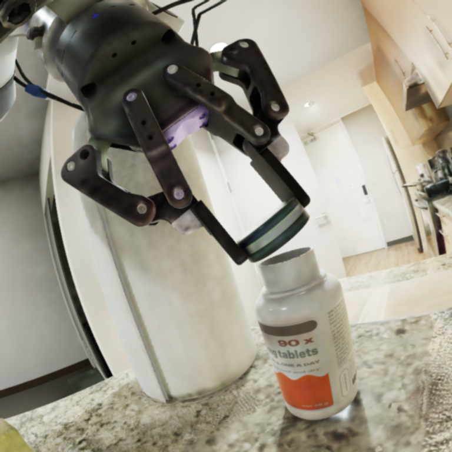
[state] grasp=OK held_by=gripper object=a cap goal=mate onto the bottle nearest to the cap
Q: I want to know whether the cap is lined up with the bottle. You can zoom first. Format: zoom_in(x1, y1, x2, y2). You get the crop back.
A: zoom_in(240, 180, 350, 290)
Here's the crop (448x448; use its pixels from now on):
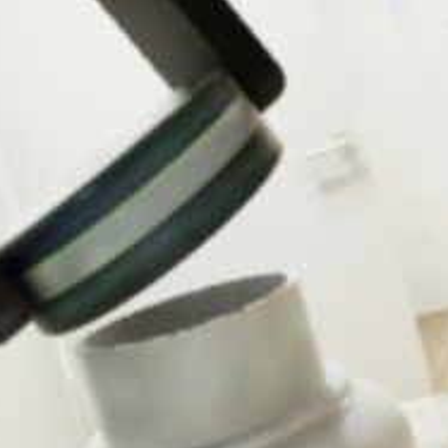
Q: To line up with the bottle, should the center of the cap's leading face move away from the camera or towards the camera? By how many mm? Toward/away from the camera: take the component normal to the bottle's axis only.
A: Away, 1.8 mm
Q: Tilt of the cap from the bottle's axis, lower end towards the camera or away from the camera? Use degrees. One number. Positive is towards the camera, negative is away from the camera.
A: -6
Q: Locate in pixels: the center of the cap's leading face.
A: (162,239)
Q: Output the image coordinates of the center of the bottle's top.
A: (184,309)
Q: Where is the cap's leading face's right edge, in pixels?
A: (282,143)
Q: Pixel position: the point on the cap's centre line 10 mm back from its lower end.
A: (116,179)
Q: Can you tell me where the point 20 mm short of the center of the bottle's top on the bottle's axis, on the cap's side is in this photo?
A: (138,167)
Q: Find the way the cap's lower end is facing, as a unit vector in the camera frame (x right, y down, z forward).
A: [0.63, 0.78, -0.02]
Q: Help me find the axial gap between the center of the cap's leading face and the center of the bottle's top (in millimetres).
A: 10.1 mm
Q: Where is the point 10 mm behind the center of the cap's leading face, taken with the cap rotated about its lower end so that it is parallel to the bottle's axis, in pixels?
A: (139,166)
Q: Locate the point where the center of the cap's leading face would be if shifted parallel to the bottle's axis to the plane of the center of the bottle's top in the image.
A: (185,311)
